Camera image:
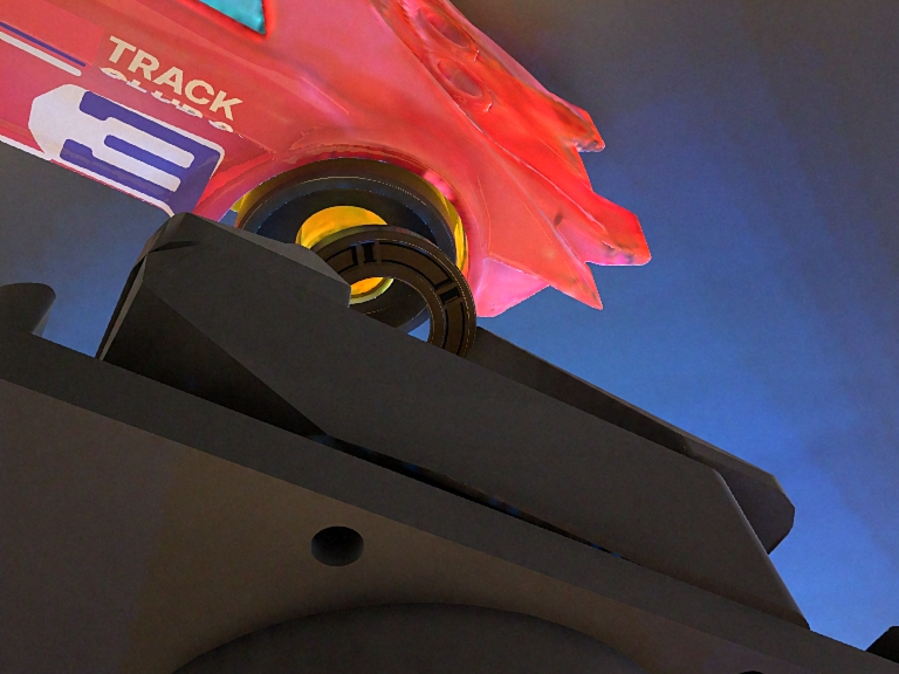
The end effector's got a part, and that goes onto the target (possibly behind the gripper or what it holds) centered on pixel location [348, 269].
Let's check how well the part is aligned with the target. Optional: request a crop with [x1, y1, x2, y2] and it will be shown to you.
[250, 190, 540, 480]
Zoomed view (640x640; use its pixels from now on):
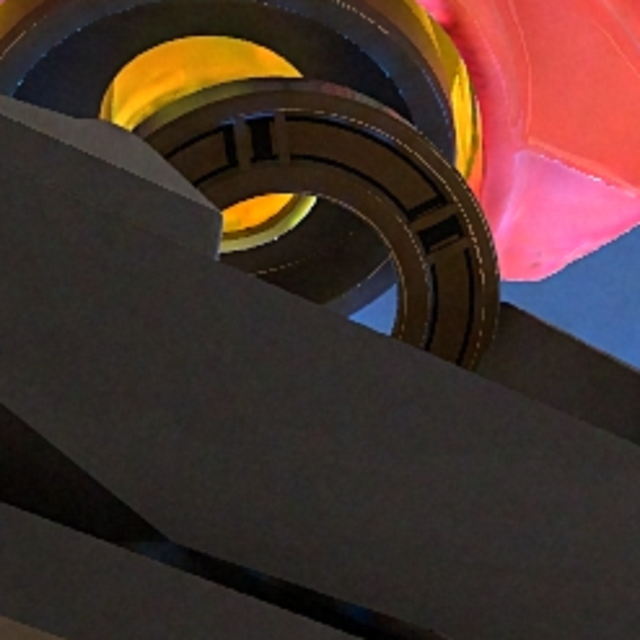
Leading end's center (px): x=273, y=282
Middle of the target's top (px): x=217, y=175
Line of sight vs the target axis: 39°
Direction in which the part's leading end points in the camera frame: [-0.20, -0.31, 0.93]
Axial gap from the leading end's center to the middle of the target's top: 11.1 mm
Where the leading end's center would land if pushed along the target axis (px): x=269, y=205

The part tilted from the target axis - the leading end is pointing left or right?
Left

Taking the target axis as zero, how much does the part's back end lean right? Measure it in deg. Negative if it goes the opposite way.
5

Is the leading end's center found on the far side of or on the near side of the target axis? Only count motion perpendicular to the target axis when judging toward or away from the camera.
Far side

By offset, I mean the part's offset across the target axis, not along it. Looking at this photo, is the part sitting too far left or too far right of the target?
It's sitting too far right.

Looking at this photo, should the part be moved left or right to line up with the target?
It should be moved left.

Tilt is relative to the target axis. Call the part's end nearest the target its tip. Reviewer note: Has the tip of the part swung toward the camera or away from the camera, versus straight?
The tip has swung 25° away from the camera.

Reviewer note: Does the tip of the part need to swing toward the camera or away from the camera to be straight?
The tip needs to swing 25° toward the camera.
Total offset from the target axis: 6.2 mm
